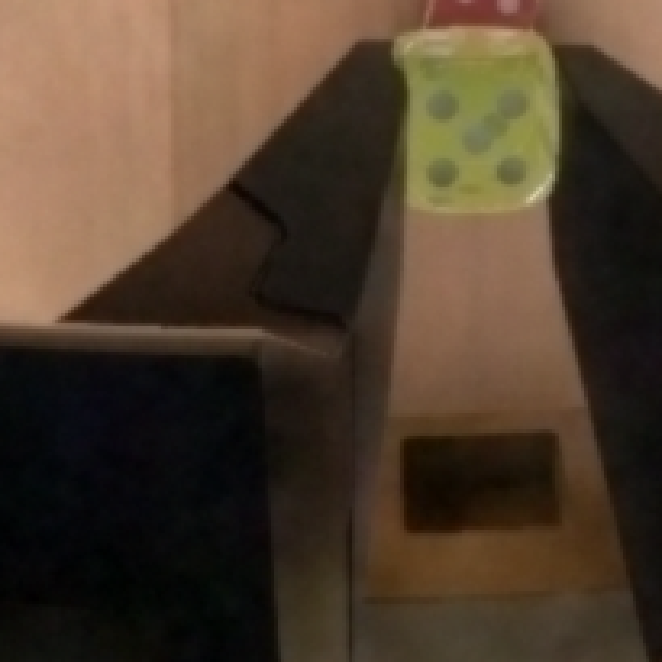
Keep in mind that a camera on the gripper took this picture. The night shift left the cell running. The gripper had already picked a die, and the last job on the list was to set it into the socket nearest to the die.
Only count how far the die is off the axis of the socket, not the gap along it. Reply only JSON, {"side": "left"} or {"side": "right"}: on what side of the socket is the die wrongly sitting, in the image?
{"side": "left"}
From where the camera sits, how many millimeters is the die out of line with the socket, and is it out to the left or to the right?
1 mm, to the left
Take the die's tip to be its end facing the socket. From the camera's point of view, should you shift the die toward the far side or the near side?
The far side
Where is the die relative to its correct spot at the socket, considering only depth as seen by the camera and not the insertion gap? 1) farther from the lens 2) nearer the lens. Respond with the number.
2
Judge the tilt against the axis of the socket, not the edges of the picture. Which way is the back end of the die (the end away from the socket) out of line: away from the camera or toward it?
Away from the camera
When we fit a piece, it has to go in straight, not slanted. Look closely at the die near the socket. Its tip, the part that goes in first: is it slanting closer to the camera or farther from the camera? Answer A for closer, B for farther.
A
